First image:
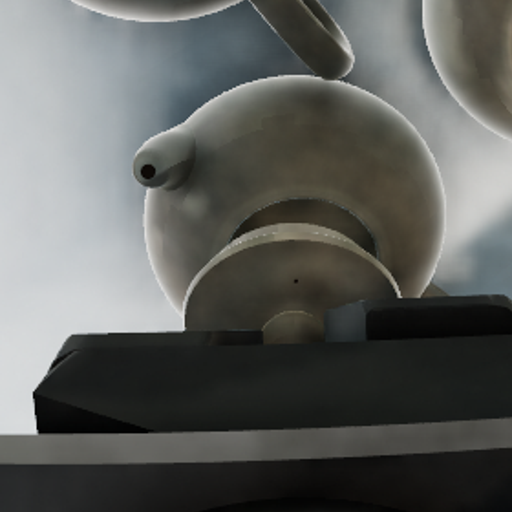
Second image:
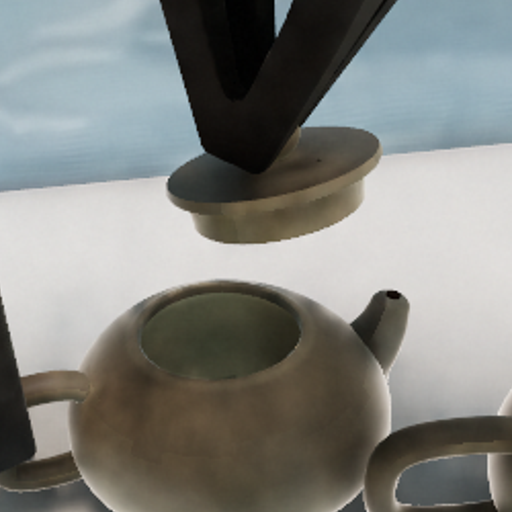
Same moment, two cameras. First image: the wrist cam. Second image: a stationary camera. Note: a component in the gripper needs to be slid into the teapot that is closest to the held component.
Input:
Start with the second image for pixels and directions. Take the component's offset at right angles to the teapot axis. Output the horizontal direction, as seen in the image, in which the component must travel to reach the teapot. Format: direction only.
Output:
left
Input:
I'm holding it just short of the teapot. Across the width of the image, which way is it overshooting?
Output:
To the right.
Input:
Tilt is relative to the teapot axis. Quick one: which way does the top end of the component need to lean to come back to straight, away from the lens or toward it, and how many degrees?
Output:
Toward the lens, 6.6°
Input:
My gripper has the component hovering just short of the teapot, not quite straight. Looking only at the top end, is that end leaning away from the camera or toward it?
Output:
Away from the camera.
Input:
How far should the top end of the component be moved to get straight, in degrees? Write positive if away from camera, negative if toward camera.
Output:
-6.6°
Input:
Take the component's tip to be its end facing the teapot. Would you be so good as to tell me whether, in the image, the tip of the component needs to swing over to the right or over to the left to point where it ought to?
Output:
It needs to swing 7.5° over to the left.
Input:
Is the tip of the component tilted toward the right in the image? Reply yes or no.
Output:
yes
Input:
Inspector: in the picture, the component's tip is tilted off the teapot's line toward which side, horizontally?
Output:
Right
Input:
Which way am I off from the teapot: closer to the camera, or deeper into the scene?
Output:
Closer to the camera.
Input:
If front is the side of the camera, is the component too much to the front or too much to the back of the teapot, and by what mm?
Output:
Too much to the front, 6 mm.
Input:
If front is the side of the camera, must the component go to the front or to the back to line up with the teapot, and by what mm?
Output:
To the back, 6 mm.
